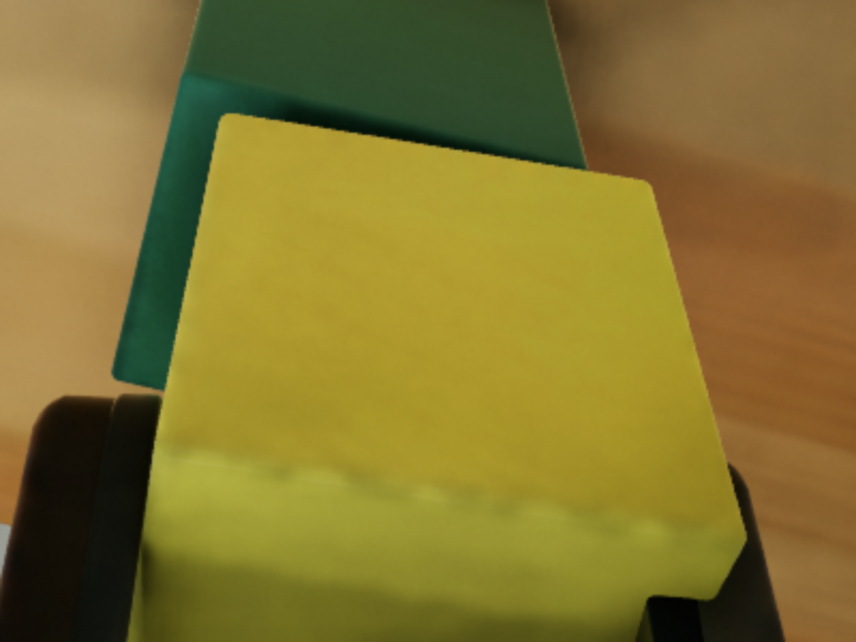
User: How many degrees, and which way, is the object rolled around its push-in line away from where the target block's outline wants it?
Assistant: 5° counterclockwise.
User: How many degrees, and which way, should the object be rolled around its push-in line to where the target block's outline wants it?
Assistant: 5° clockwise.
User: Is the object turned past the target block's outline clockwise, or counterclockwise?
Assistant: counterclockwise
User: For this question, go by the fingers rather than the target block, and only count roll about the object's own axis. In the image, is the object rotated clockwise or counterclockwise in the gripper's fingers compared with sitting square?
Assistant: clockwise
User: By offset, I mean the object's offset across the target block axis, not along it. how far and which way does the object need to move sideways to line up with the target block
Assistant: 4 mm left
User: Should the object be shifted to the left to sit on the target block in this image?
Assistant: Yes
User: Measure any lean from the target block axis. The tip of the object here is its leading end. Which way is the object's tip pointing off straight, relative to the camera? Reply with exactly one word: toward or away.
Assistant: toward
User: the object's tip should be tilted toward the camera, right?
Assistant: no
